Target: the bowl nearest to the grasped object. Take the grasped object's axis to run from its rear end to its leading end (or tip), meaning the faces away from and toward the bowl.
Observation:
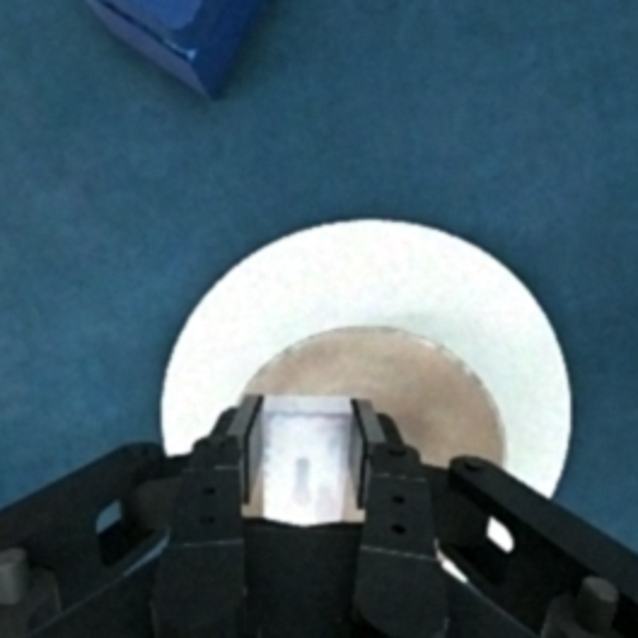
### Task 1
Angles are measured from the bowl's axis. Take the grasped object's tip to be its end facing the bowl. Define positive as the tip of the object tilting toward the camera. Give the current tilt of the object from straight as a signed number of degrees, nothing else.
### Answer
14
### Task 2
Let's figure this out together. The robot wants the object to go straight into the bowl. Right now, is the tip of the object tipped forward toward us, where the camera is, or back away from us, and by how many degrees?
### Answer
Forward toward us, 14 degrees.
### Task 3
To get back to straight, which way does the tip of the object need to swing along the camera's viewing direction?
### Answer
Away from the camera
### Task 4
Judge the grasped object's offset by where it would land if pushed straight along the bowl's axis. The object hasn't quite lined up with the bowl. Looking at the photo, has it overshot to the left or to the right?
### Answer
It has overshot to the left.
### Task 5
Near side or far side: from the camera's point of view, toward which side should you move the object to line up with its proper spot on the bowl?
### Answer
Far side
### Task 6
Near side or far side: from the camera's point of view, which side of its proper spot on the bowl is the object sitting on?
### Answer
Near side
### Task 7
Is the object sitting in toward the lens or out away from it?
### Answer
in
